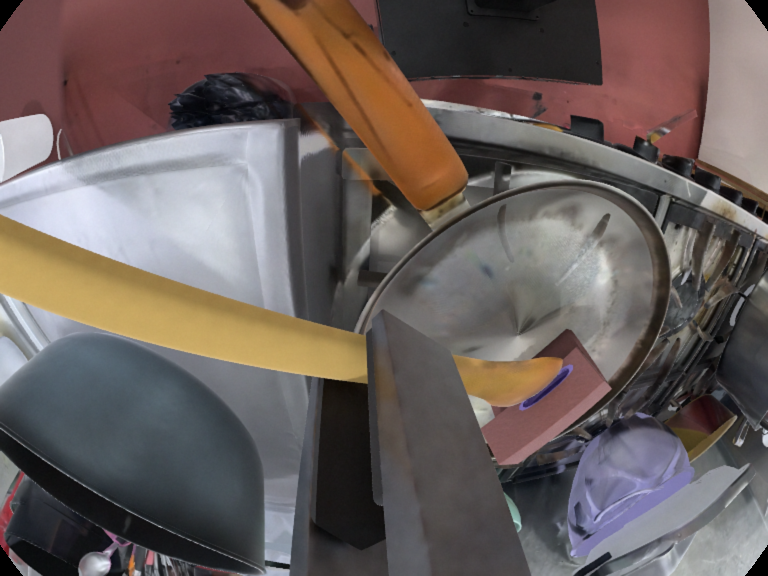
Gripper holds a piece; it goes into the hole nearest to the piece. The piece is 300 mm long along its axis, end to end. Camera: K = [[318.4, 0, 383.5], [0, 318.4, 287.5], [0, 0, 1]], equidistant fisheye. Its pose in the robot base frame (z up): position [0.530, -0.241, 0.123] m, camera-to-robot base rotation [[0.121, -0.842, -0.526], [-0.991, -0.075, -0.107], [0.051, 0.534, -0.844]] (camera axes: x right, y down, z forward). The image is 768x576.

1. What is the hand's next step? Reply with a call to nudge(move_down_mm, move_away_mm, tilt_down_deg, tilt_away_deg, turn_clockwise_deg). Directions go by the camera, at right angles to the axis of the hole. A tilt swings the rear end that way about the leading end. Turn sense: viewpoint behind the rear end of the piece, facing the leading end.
nudge(1.8, -0.2, -6, 8, 0)
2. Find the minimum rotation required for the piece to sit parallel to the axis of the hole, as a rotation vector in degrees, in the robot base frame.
[-8, 6, -1]
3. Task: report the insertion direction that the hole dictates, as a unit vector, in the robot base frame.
[-0.55, -0.81, -0.21]
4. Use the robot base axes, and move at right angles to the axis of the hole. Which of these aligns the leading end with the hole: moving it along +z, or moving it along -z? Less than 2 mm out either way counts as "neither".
neither
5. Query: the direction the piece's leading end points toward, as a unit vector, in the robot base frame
[-0.51, -0.78, -0.37]
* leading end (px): (545, 384)
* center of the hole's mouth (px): (545, 388)
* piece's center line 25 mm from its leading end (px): (535, 383)
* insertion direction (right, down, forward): [0.72, 0.41, 0.55]
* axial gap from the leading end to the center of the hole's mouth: 3.2 mm
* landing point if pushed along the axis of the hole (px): (546, 385)
